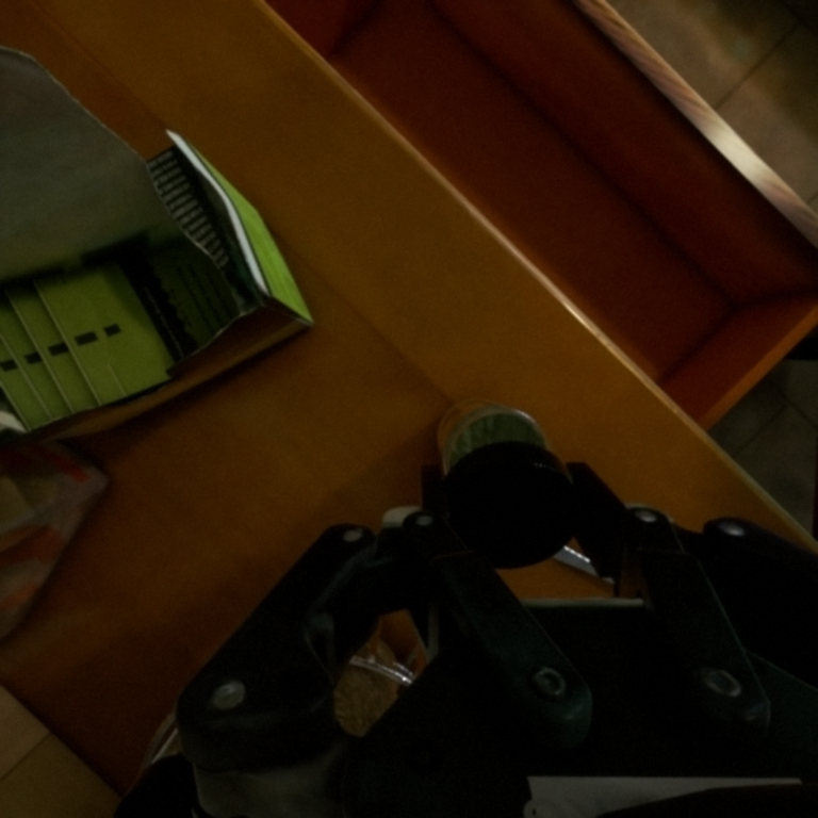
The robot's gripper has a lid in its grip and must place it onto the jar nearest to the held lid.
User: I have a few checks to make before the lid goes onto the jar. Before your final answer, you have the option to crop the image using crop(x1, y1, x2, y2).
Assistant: crop(370, 340, 650, 620)
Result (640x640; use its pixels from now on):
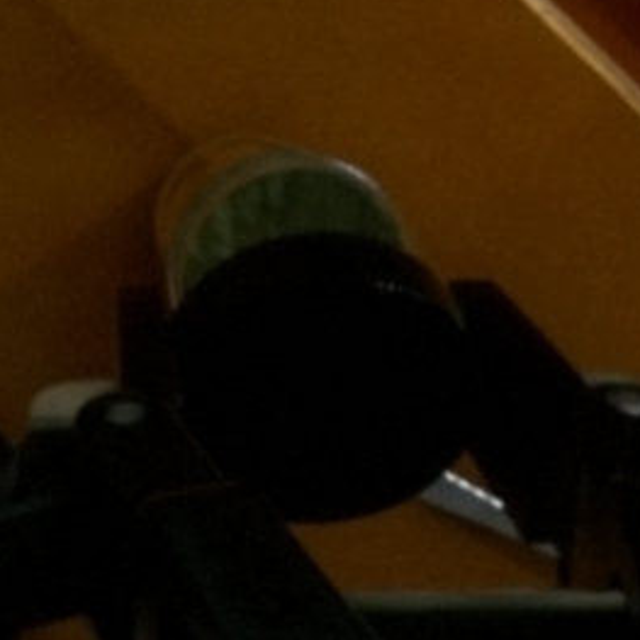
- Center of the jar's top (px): (295, 277)
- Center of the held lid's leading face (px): (310, 357)
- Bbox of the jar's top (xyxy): [185, 168, 405, 384]
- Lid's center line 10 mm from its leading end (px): (322, 402)
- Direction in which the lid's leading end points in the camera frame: [0.01, -0.48, 0.88]
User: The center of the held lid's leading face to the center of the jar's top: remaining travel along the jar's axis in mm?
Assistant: Hard to tell when looking along the axis: about 8 to 28 mm. A side view would settle it.
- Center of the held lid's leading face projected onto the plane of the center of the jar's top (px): (287, 325)
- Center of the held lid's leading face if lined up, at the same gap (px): (318, 302)
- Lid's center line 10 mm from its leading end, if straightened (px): (322, 374)
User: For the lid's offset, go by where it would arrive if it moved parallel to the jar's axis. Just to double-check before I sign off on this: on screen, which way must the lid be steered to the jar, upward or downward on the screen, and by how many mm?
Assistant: Upward, 8.3 mm
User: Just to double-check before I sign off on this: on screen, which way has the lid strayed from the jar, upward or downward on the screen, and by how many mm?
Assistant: Downward, 8.3 mm
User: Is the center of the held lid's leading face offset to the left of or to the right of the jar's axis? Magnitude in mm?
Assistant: Left, 1.2 mm
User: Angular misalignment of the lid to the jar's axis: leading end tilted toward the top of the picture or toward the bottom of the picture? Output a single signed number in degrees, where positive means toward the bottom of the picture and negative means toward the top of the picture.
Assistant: -25
